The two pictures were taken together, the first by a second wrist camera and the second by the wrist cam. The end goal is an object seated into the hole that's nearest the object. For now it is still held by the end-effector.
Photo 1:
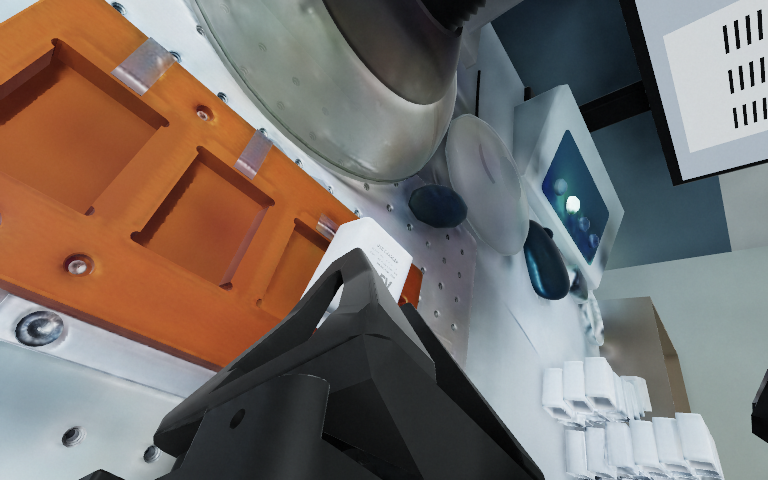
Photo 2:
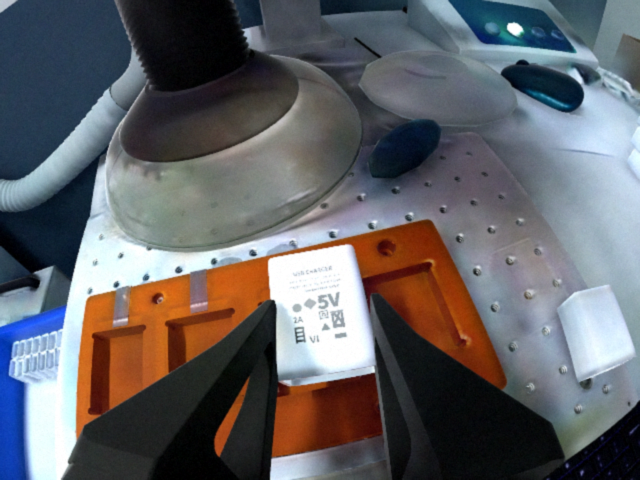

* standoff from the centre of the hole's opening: 14.5 mm
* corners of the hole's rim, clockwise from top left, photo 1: (295, 215), (350, 257), (323, 342), (254, 306)

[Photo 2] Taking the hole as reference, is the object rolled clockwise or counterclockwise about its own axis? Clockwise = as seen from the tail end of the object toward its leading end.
clockwise

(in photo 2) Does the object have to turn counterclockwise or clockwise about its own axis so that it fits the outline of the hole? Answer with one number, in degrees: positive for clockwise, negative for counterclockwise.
-4
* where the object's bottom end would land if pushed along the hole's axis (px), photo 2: (326, 336)
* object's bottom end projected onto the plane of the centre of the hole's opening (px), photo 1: (322, 289)
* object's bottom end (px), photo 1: (342, 285)
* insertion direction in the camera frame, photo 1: [-0.74, 0.22, 0.63]
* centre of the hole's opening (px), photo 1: (309, 278)

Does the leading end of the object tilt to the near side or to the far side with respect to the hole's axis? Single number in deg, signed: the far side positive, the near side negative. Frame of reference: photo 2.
6
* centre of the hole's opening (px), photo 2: (305, 339)
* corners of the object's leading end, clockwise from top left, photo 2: (278, 280), (353, 267), (375, 372), (291, 386)
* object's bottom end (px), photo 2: (323, 324)
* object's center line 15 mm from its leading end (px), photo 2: (320, 314)

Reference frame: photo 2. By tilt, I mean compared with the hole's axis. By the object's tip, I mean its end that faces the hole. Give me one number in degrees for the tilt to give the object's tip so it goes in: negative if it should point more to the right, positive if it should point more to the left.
+2°
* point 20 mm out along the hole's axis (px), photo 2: (299, 322)
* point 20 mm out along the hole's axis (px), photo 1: (337, 271)

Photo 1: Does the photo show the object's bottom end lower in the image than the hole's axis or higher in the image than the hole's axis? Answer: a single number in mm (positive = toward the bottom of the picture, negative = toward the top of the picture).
6.6

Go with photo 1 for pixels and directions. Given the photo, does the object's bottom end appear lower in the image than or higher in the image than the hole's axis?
lower
